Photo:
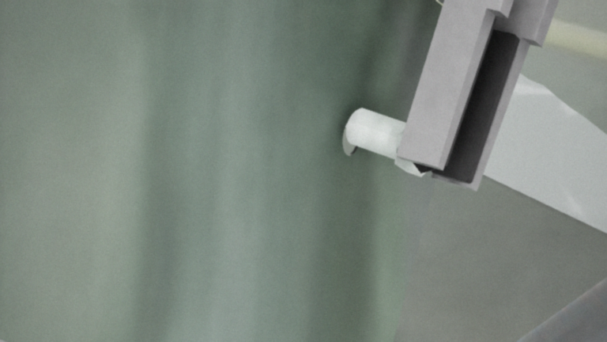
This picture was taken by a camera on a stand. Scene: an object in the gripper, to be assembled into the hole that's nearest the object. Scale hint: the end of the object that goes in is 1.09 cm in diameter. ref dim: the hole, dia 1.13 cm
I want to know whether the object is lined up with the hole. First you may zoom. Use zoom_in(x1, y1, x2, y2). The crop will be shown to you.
zoom_in(300, 50, 410, 160)
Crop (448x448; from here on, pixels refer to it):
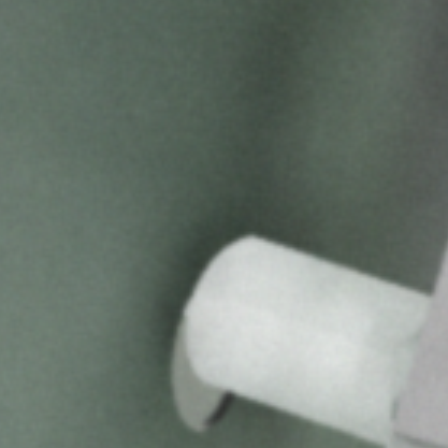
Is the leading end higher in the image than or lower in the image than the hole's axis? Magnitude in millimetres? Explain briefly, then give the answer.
Leading end at [224, 308], hole at [209, 352]
Gap along the axis ≈ 3.7 mm
Pushed straight in, it lands at [179, 300]
Its miss has a component of 46.4 px toward the top of the picture
Scale that way ≈ 13.98 px/mm
Offset = 46.4 / 13.98 = 3.3 mm
=> 3.3 mm higher
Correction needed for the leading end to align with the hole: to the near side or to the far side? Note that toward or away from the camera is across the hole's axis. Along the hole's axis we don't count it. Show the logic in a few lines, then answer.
Leading end at [224, 308], hole at [209, 352]
Gap along the axis ≈ 3.7 mm
Pushed straight in, it lands at [179, 300]
Its miss has a component of 38.9 px to the near side
Scale that way ≈ 6.55 px/mm
Offset = 38.9 / 6.55 = 5.9 mm
=> Far side
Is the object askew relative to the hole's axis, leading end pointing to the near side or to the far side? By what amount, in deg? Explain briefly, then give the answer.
If it were straight, the object would be seen about 62° from end-on
It's seen about 61° from end-on
Its rear end leans 62 - 61 = 1° to the near side, so its leading end points to the far side
=> 1° to the far side
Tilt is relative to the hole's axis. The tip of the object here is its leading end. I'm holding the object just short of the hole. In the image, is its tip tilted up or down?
Up
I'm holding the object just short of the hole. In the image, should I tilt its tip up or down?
Down
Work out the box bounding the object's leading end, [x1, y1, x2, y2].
[180, 233, 268, 382]
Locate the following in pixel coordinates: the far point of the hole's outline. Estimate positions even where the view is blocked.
[246, 358]
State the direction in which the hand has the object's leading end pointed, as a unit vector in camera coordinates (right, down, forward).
[-0.81, -0.30, 0.50]
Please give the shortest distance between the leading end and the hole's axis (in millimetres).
6.8
